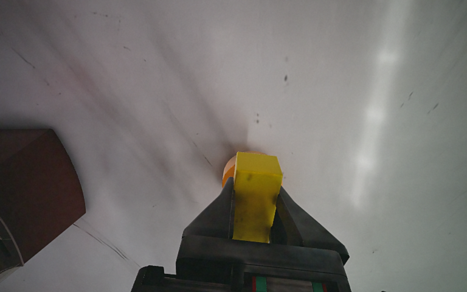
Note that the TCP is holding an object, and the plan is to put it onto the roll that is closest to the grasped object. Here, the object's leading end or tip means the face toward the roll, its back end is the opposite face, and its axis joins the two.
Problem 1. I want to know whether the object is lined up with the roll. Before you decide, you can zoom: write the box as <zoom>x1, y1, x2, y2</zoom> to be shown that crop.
<zoom>180, 120, 330, 270</zoom>
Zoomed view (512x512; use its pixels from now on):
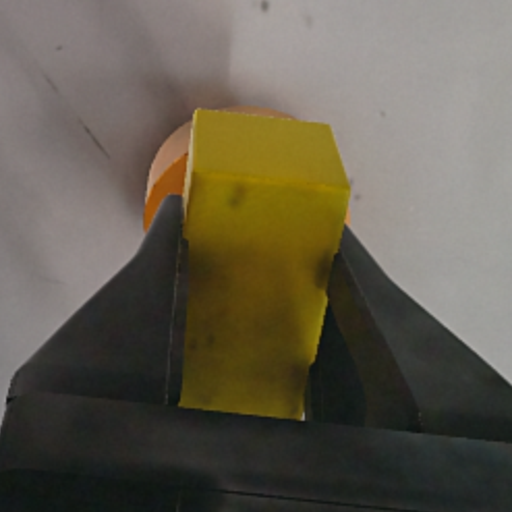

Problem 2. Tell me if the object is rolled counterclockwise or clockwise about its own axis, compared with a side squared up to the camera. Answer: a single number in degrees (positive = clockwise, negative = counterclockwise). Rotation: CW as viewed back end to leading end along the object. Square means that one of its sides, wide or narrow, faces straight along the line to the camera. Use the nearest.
12

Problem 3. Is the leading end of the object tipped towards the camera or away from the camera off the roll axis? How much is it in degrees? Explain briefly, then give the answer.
If it were straight, the object would be seen about 36° from end-on
It's seen about 32° from end-on
Its back end leans 36 - 32 = 4° towards the camera, so its leading end points away from the camera
Answer: Away, 4°

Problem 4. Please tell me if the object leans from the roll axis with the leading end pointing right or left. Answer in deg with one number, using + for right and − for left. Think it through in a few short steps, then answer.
Leading end at (244, 229)
20 mm back along its center line: (248, 281)
If it were straight, that would be at (246, 287)
The difference has a component of 1.7 px right
At about 4.87 px/mm, that's 1.7 / 4.87 = 0.3 mm
Its back end leans asin(0.3 / 20) = 1° that way, so its leading end points left
Answer: -1

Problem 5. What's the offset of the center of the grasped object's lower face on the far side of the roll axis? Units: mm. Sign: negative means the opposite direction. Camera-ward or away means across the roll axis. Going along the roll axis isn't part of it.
-9.8

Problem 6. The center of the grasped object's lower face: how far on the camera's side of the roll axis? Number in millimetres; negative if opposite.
9.8
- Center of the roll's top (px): (246, 226)
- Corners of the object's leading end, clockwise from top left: (194, 106), (331, 122), (288, 338), (166, 325)
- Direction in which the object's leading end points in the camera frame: [0.03, -0.38, 0.92]
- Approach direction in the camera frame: [0.04, -0.45, 0.89]

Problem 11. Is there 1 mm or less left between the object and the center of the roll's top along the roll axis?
No
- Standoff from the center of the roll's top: 14.5 mm
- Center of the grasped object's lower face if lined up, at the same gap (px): (247, 263)
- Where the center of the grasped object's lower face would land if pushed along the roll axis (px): (242, 193)
